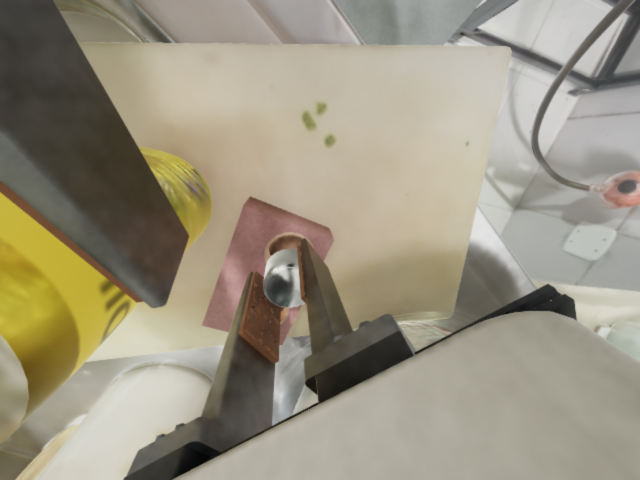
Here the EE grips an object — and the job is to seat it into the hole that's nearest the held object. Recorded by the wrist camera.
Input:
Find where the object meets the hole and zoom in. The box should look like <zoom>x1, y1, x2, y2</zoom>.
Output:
<zoom>250, 210, 350, 310</zoom>
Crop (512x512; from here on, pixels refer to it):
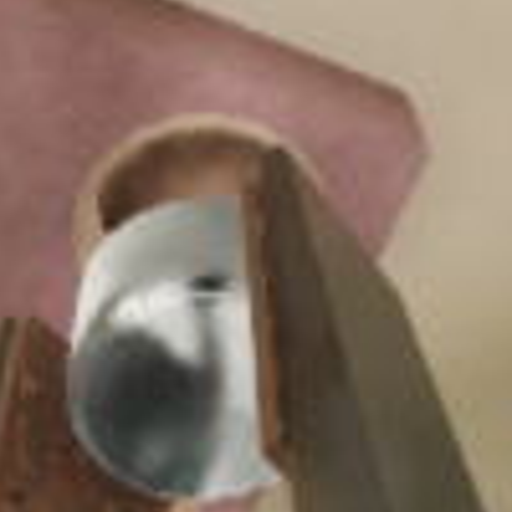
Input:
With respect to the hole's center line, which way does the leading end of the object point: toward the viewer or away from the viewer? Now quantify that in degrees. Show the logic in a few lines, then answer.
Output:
If it were straight, the object would be seen about 29° from end-on
It's seen about 33° from end-on
Its back end leans 33 - 29 = 4° away from the viewer, so its leading end points toward the viewer
Final answer: Toward, 4°
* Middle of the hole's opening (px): [205, 234]
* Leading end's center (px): [202, 305]
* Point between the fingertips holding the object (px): [199, 317]
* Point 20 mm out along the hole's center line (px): [204, 306]
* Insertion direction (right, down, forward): [-0.11, -0.37, 0.92]
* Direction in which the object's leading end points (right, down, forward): [-0.12, -0.43, 0.89]
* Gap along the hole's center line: 15.7 mm
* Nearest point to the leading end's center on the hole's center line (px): [204, 289]
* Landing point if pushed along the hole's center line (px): [203, 249]
